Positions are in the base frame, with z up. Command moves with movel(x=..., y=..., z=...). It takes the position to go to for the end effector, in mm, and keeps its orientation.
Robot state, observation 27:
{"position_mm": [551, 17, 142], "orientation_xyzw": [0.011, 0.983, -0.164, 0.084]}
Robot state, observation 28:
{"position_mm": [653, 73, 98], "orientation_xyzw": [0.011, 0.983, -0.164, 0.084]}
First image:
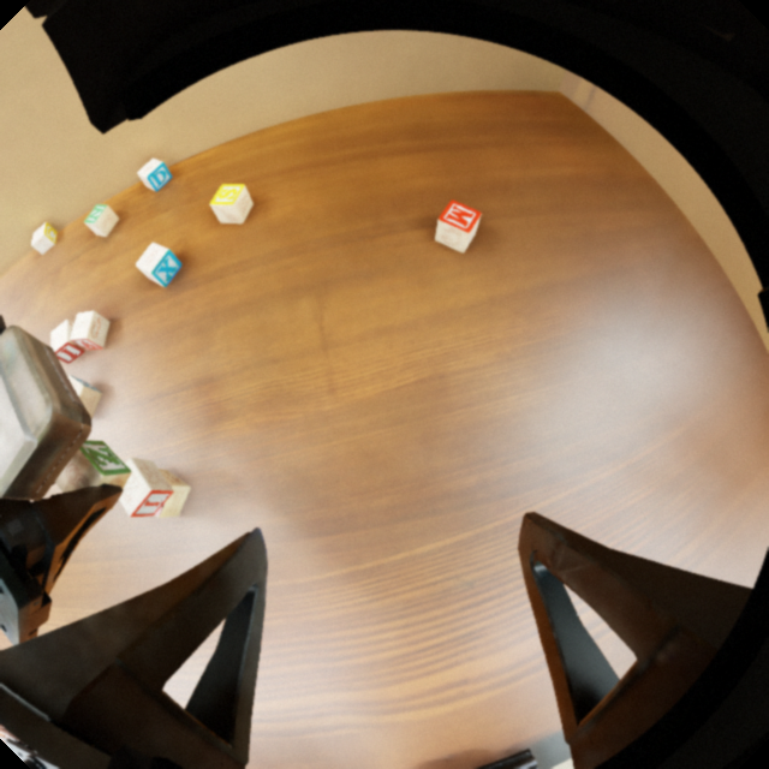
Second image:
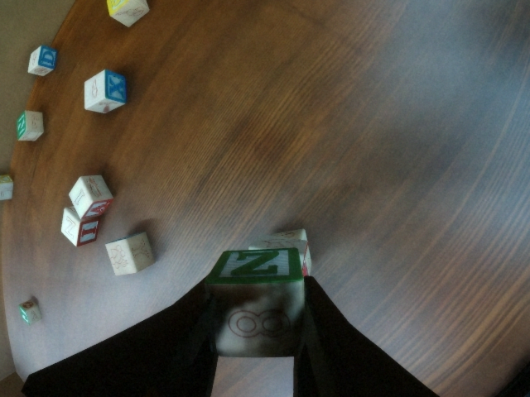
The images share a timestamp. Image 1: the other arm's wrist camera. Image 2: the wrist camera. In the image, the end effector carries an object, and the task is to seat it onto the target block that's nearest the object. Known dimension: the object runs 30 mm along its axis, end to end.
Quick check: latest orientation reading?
[0.011, 0.983, -0.164, 0.084]
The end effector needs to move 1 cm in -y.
movel(x=653, y=63, z=98)
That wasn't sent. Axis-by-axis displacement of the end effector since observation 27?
[102, 56, -44]
